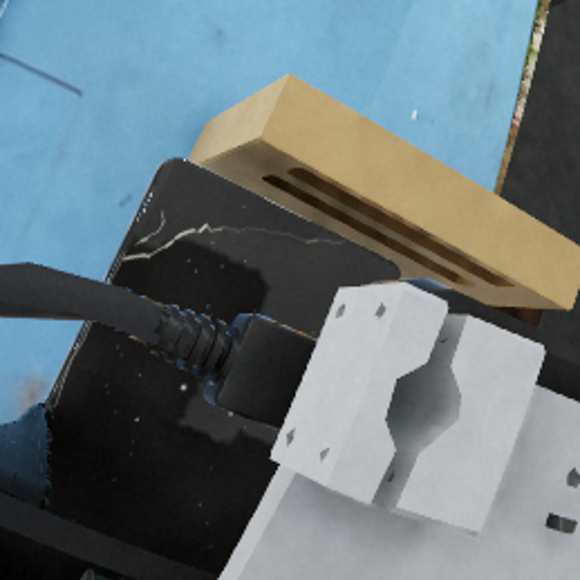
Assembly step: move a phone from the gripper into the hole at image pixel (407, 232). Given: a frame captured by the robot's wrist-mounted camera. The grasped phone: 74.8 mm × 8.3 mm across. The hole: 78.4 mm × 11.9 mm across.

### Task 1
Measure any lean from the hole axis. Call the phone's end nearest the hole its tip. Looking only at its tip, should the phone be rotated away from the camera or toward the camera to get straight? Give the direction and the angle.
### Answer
Away from the camera, 4.4°
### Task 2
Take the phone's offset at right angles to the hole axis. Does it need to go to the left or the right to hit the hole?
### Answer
right
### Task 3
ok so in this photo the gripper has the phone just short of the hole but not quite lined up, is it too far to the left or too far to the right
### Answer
too far to the left
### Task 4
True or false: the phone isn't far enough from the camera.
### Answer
True
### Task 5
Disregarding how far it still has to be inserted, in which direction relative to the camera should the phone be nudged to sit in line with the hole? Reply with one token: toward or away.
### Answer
away
